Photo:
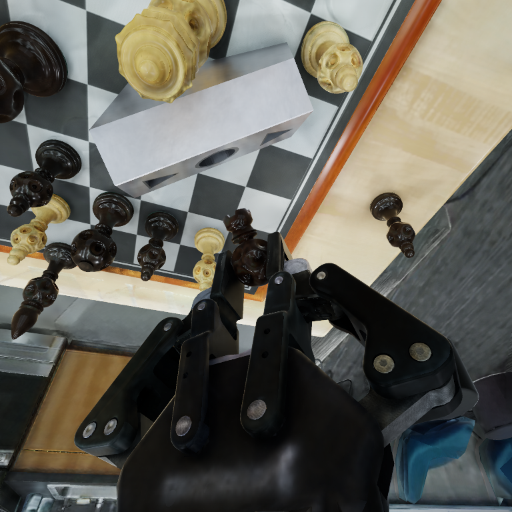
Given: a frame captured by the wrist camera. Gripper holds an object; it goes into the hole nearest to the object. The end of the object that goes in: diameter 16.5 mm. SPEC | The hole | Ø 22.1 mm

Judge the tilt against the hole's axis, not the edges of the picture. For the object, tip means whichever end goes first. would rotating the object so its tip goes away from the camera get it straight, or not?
no

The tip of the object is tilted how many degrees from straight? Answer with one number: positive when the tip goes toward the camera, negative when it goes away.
-15°

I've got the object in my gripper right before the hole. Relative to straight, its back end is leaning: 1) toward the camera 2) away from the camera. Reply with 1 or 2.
1

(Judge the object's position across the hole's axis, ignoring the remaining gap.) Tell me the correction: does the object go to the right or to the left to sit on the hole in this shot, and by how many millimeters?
To the right, 2.6 millimeters

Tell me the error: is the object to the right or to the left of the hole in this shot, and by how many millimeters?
To the left, 2.6 millimeters
